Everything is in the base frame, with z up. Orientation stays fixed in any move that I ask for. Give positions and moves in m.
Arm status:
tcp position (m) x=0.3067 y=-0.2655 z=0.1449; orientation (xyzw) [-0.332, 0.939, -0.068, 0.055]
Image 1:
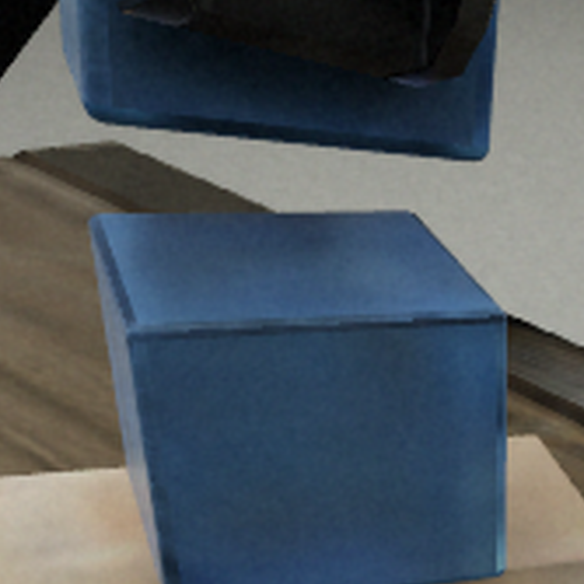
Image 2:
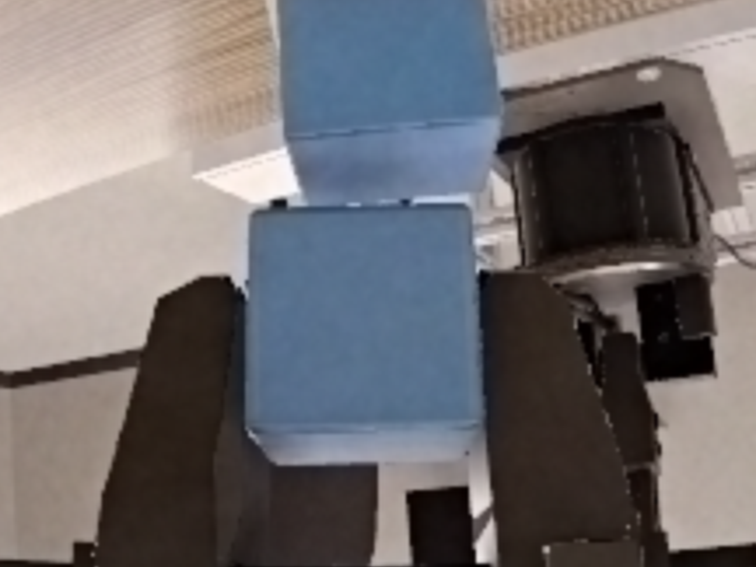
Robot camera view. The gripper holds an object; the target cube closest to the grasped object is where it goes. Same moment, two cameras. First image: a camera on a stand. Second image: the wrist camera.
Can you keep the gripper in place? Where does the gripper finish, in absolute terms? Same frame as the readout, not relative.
x=0.3067 y=-0.2655 z=0.1449

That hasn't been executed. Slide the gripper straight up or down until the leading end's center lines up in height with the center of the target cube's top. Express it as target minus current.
x=0.0000 y=0.0000 z=-0.0112
